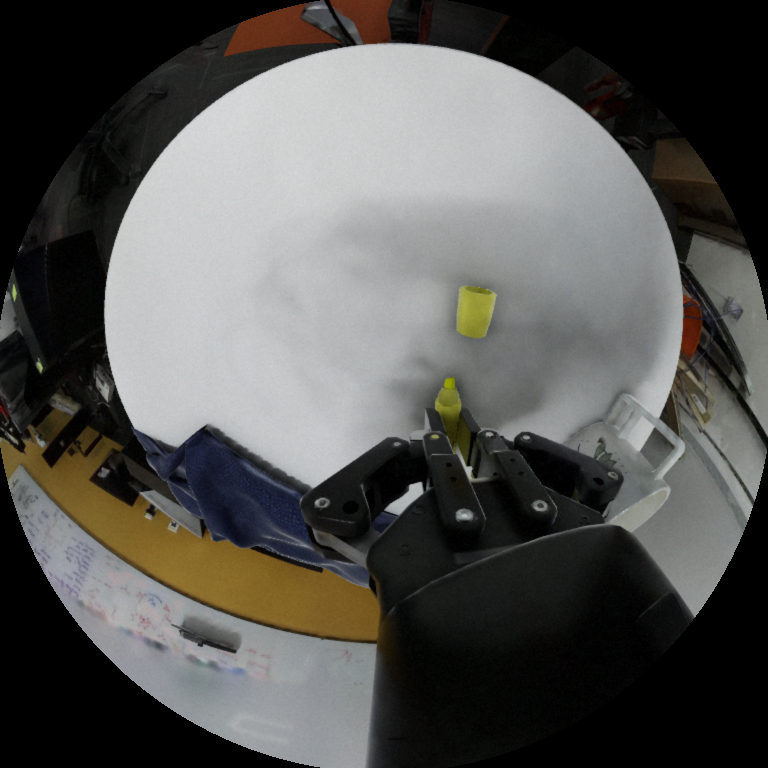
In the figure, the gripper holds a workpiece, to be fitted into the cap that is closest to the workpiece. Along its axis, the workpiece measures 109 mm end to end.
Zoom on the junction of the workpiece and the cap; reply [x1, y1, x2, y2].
[370, 270, 520, 420]
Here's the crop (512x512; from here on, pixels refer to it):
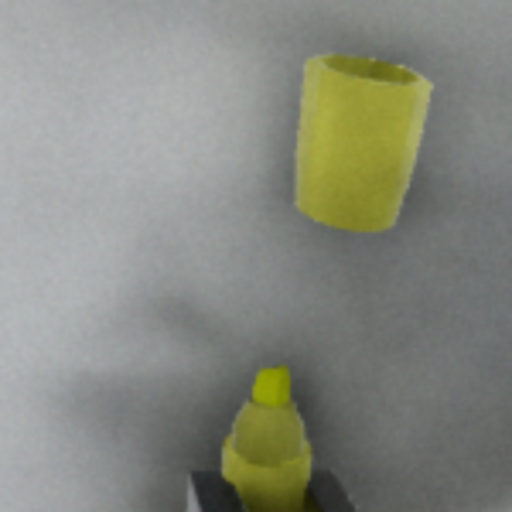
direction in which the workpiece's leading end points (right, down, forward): [-0.03, -0.92, -0.38]
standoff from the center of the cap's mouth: 29.1 mm

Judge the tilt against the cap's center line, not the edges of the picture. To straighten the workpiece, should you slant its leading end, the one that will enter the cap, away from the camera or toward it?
toward

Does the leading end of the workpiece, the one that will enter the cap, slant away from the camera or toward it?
away
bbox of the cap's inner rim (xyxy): [299, 194, 390, 230]
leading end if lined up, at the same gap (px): (313, 367)
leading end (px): (276, 363)

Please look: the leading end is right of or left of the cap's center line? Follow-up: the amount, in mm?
6.5 mm left

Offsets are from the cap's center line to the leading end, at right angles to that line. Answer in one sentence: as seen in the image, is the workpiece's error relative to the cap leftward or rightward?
Its error is leftward.

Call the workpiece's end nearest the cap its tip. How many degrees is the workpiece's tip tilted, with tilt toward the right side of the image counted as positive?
-7°

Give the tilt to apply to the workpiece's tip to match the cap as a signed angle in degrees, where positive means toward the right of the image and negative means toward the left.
+7°
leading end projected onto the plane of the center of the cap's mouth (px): (304, 206)
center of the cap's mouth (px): (345, 211)
